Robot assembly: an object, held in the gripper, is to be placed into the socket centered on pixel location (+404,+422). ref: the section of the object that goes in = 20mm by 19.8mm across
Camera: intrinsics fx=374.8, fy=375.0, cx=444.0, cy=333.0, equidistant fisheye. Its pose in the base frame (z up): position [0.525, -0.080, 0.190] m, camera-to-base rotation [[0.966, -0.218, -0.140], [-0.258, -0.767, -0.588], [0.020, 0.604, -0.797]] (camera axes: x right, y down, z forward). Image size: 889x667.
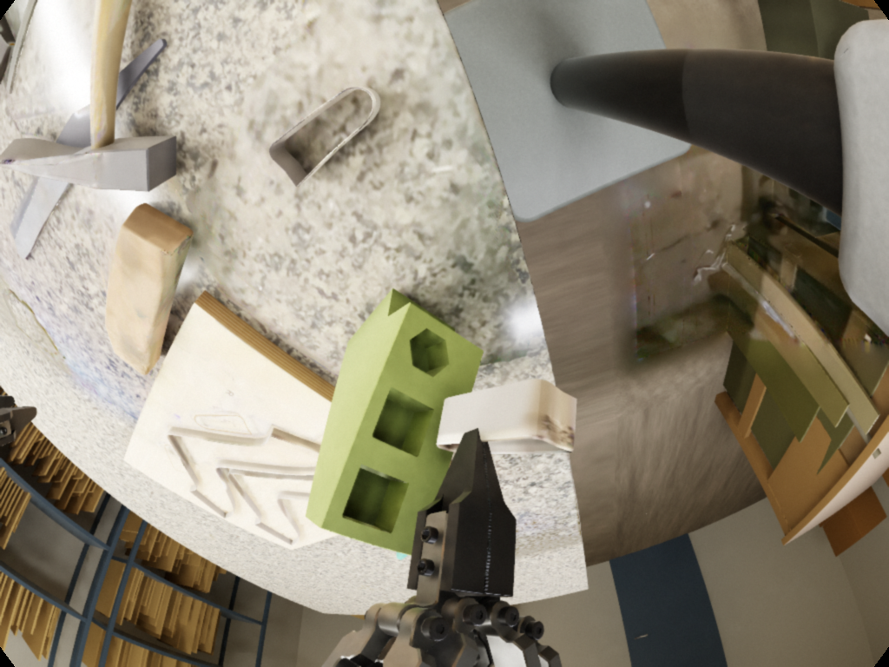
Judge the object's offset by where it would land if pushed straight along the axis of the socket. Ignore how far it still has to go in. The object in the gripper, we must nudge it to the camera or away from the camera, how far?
To the camera, 15.4 mm.

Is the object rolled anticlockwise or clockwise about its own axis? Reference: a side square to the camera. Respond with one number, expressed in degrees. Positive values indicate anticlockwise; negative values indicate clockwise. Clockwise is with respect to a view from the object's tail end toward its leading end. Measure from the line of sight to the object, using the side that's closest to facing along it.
-19

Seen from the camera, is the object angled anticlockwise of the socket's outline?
Yes

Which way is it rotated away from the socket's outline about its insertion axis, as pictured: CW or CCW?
CCW

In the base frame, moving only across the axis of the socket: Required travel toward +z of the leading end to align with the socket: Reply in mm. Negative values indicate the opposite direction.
3.3

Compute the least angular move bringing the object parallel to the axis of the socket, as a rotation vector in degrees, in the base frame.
[-1, -4, 6]

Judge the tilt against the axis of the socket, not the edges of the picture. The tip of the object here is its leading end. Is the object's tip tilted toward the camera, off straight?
Yes.

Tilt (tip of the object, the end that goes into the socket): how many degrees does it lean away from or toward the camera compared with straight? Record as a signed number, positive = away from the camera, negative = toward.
-7°

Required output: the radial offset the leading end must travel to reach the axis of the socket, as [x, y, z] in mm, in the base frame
[-10.4, 11.4, 3.3]

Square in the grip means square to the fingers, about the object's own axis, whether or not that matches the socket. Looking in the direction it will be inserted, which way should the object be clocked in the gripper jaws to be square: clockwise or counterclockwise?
Clockwise

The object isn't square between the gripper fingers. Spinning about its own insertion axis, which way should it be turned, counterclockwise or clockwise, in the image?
clockwise

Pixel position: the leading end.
(446, 427)

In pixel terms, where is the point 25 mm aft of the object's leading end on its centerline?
(489, 424)

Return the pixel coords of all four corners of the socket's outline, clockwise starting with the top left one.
(391, 386), (434, 409), (418, 457), (371, 436)

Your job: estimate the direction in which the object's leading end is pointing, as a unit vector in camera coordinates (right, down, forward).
[-0.66, 0.23, 0.72]

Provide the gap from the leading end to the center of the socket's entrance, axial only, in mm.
9.1 mm

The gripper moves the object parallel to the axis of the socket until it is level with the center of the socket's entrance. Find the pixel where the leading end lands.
(435, 428)

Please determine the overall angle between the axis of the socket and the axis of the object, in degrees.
7°
